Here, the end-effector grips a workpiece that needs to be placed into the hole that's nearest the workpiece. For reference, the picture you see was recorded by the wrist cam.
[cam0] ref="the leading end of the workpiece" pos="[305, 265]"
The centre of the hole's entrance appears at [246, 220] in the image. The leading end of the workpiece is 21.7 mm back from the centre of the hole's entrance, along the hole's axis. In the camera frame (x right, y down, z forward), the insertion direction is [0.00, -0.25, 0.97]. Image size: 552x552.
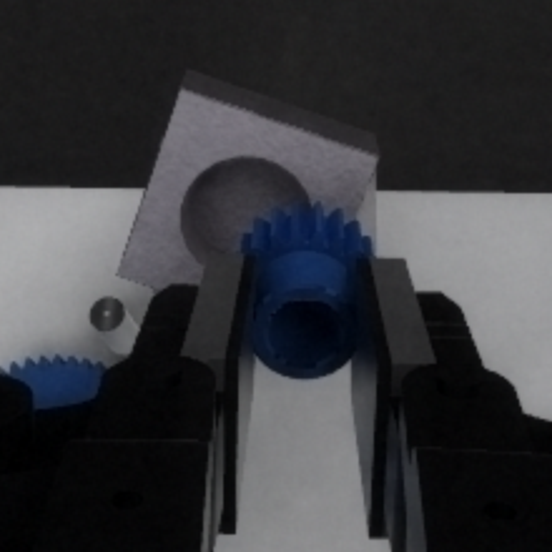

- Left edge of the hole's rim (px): [179, 216]
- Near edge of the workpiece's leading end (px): [309, 199]
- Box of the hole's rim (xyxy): [180, 156, 313, 282]
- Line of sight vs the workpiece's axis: 27.9°
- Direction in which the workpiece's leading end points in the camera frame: [0.01, -0.35, 0.94]
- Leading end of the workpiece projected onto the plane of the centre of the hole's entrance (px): [304, 218]
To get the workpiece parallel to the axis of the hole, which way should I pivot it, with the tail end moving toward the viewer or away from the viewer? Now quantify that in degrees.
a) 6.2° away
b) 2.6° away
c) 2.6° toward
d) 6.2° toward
d
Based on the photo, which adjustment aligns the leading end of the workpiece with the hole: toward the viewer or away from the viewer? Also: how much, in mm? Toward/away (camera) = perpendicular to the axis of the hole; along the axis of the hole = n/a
1 mm away
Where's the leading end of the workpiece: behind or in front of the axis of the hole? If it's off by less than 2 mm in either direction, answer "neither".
neither
